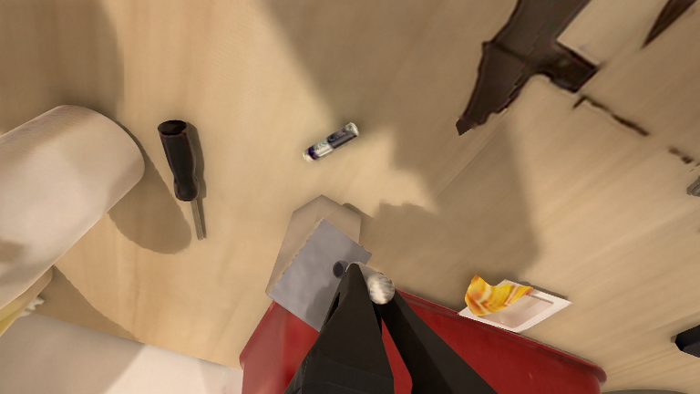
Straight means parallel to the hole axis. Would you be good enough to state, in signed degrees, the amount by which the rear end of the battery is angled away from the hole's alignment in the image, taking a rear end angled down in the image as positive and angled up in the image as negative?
+9°
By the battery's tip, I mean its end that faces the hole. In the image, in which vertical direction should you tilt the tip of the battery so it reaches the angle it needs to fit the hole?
Down
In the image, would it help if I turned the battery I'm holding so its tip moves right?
No
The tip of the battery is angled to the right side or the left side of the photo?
It is angled to the right side.
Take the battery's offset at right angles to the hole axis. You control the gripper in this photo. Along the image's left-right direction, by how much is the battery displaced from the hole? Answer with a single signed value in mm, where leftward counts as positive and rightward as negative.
+4 mm
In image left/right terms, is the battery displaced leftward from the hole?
Yes
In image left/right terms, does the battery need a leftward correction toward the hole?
No
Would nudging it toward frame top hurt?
No
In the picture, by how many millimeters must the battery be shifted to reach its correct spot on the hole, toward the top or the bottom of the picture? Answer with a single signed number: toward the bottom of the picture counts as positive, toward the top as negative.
-1 mm
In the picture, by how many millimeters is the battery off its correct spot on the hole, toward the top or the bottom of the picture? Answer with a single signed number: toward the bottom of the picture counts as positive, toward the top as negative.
+1 mm
